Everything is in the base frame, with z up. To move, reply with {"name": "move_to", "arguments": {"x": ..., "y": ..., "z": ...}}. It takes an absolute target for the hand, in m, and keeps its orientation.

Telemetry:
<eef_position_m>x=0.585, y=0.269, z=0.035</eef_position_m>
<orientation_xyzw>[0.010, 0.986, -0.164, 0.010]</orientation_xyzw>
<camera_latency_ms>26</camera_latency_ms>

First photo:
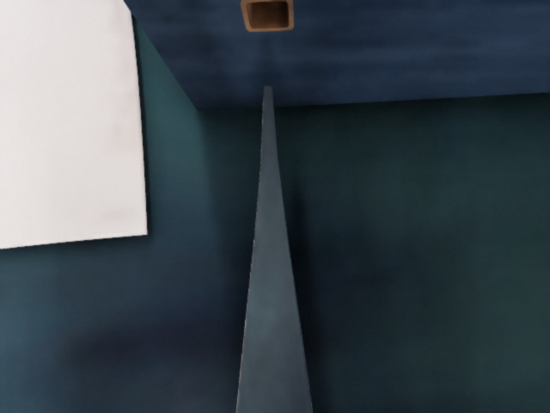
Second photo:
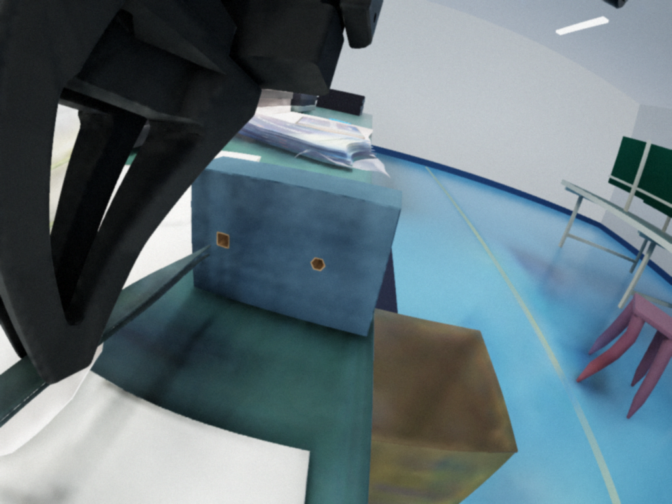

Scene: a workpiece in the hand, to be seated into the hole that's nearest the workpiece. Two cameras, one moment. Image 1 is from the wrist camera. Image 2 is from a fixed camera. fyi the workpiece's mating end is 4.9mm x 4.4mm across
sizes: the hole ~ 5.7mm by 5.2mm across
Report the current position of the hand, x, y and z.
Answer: x=0.585, y=0.269, z=0.035
